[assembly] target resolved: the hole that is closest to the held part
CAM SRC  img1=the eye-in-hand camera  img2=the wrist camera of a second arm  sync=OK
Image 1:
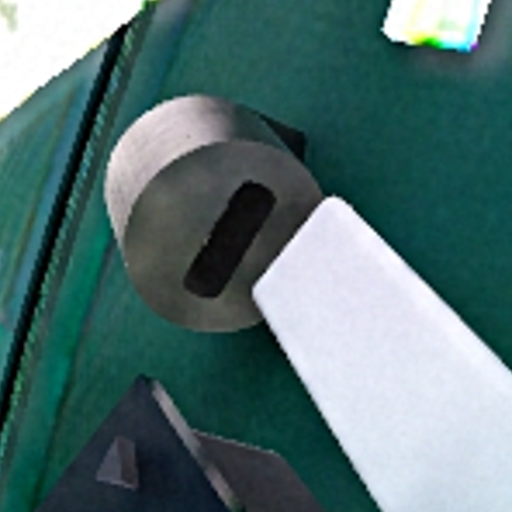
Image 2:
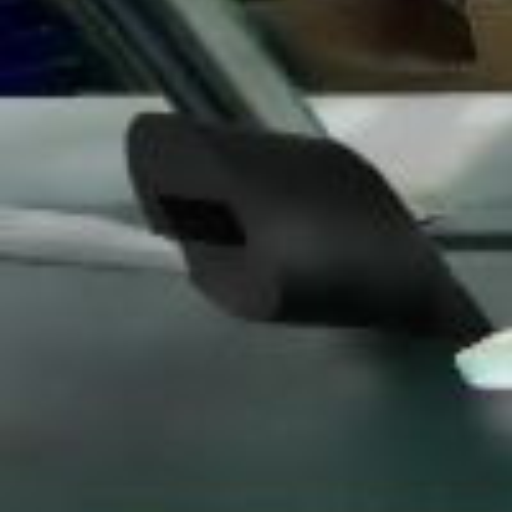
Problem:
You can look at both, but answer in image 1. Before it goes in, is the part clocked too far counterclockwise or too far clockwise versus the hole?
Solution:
clockwise

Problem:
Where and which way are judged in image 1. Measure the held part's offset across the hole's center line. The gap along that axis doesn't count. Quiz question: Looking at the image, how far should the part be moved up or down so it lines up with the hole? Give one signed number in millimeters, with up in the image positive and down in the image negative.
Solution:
-5.5 mm

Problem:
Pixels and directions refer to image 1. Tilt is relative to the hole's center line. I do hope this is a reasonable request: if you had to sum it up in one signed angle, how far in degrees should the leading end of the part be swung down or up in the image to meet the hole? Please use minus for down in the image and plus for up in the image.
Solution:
+1.6°

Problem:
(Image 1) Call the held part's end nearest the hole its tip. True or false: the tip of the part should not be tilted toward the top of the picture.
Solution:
False

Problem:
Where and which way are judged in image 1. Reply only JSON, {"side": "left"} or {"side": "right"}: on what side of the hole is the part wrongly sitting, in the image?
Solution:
{"side": "right"}

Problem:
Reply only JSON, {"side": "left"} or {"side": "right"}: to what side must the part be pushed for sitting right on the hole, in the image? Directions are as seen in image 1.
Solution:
{"side": "left"}
